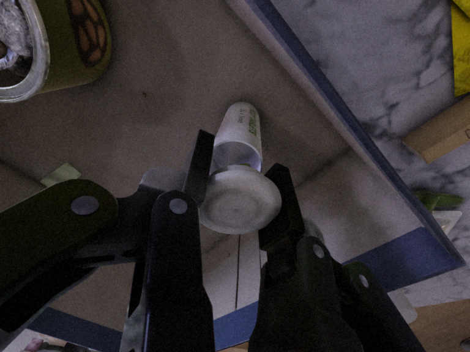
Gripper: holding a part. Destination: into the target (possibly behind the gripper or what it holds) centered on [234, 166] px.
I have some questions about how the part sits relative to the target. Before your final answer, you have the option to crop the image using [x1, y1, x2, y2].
[170, 100, 310, 240]
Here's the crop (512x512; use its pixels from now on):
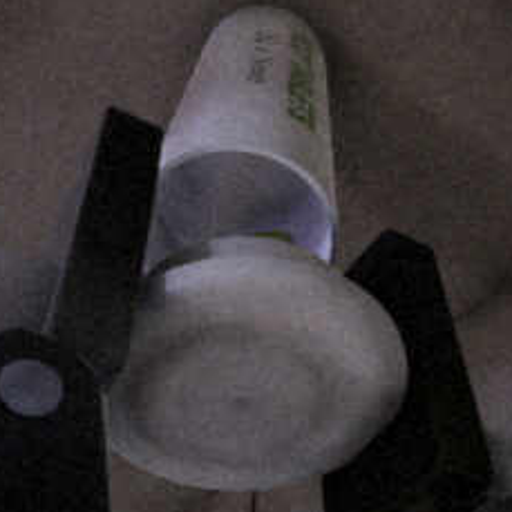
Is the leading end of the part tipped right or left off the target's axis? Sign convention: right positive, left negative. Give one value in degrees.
-7
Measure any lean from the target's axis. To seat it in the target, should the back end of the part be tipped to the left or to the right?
left
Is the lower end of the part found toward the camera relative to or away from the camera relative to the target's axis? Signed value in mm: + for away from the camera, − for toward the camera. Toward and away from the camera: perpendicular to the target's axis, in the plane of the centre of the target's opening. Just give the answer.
-1
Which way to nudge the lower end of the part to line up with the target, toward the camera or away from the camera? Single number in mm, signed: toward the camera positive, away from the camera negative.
-1
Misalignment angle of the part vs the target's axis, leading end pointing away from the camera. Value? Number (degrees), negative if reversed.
-7
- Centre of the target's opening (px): (234, 241)
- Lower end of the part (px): (242, 328)
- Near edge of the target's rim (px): (246, 150)
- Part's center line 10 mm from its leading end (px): (244, 393)
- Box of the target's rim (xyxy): [137, 150, 332, 320]
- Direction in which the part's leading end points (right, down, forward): [-0.02, -0.64, 0.77]
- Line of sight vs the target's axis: 30°
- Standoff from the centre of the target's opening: 21 mm
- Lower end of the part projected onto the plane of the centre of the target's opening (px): (253, 239)
